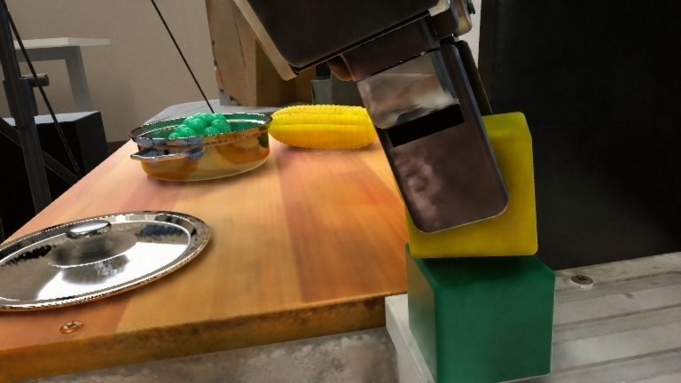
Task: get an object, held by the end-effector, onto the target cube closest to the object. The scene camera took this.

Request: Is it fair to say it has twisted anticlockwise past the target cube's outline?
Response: No
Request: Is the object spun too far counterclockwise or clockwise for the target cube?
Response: Clockwise
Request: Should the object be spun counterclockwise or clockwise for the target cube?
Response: Counterclockwise
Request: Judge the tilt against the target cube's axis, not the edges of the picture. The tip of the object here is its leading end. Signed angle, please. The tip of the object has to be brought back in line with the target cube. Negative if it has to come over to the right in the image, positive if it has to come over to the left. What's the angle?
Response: 6°
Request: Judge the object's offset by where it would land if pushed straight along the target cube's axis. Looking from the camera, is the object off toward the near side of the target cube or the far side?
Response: Far side
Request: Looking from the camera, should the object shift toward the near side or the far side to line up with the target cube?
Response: Near side
